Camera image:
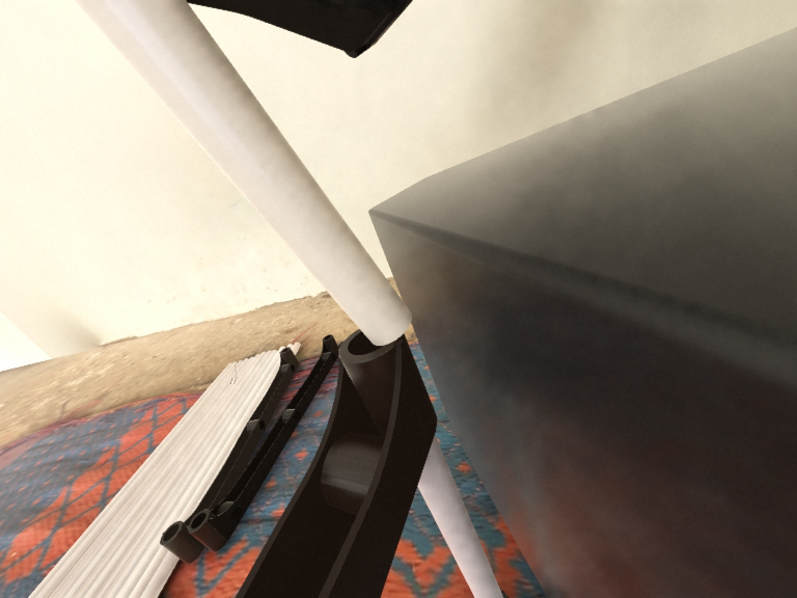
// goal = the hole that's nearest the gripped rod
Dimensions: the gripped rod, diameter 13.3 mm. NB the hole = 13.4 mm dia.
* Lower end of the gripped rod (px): (390, 326)
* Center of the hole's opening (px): (370, 339)
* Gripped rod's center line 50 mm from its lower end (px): (251, 150)
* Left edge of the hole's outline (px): (347, 350)
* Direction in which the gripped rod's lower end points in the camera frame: [0.52, 0.72, 0.46]
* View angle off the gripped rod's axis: 59 deg
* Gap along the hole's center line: 0.29 cm
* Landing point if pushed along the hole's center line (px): (394, 335)
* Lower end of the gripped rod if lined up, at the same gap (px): (366, 331)

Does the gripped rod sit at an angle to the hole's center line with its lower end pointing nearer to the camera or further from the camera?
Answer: Further

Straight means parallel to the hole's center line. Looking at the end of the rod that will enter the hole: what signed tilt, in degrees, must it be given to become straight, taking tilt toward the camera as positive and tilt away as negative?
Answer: 2°

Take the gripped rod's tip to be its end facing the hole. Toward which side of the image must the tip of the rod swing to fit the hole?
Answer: Left

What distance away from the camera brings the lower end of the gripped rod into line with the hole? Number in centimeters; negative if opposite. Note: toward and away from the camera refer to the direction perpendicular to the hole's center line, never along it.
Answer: 0.33

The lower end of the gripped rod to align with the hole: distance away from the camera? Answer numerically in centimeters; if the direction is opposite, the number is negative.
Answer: 0.33

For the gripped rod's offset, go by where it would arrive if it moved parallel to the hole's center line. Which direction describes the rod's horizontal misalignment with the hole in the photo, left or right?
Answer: Right

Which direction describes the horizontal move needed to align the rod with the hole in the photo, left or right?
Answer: Left
